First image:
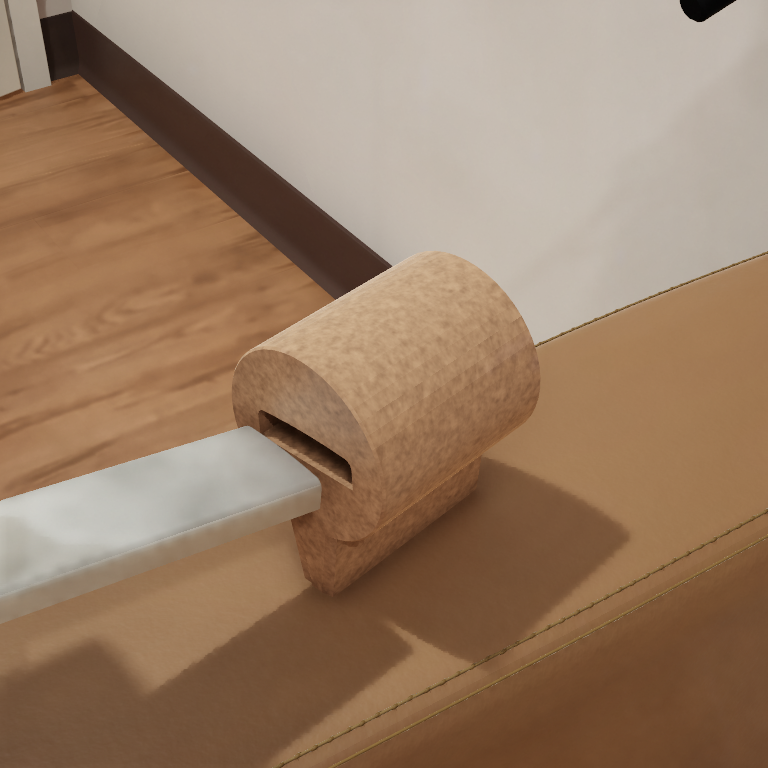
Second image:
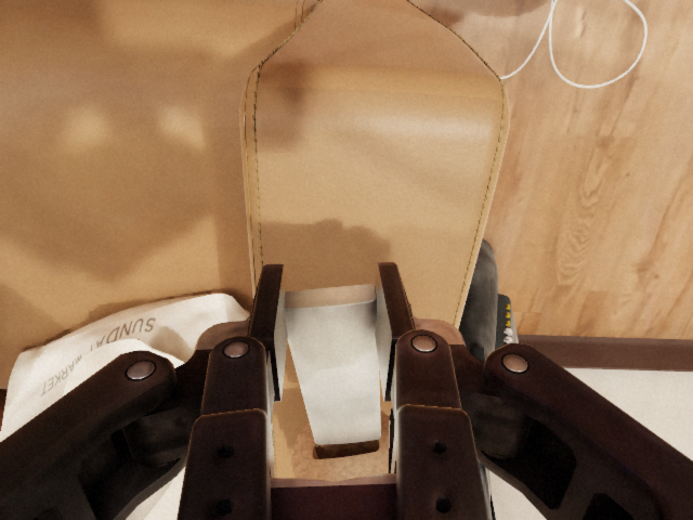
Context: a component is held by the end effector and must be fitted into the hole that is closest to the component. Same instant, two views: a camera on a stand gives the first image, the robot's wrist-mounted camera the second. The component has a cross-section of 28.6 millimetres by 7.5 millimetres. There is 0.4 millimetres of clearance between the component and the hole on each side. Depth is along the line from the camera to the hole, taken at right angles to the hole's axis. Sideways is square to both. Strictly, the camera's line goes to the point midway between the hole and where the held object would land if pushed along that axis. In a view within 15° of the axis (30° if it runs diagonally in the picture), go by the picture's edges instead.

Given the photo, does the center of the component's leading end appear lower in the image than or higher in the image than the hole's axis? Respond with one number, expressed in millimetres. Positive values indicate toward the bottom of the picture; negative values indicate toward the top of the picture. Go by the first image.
+0.4
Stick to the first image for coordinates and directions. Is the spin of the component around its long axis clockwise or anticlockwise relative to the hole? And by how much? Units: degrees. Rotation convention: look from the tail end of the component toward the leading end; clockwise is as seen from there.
Anticlockwise, 1°
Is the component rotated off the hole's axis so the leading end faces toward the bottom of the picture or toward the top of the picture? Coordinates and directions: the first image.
Down
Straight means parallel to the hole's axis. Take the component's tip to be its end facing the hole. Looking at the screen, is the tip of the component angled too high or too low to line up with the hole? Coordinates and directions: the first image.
Too low
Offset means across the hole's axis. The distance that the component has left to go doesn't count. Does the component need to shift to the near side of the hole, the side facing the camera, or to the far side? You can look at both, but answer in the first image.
near
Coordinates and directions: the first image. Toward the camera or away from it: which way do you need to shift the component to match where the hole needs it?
Toward
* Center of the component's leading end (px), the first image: [283, 463]
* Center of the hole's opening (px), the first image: [304, 447]
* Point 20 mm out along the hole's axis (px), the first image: [235, 492]
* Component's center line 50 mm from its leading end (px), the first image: [77, 530]
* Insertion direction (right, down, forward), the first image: [0.69, -0.45, 0.57]
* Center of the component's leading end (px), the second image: [347, 435]
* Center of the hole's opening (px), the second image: [345, 448]
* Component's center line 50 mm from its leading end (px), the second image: [338, 371]
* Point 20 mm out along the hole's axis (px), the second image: [336, 418]
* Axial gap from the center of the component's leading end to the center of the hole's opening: 4.8 mm
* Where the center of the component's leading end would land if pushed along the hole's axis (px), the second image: [349, 442]
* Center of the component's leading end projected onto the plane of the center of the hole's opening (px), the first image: [298, 452]
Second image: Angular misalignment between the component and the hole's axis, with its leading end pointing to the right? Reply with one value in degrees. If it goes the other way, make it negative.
-4
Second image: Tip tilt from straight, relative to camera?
13° away from the camera.
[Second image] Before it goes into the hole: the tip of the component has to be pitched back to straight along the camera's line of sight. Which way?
Toward the lens
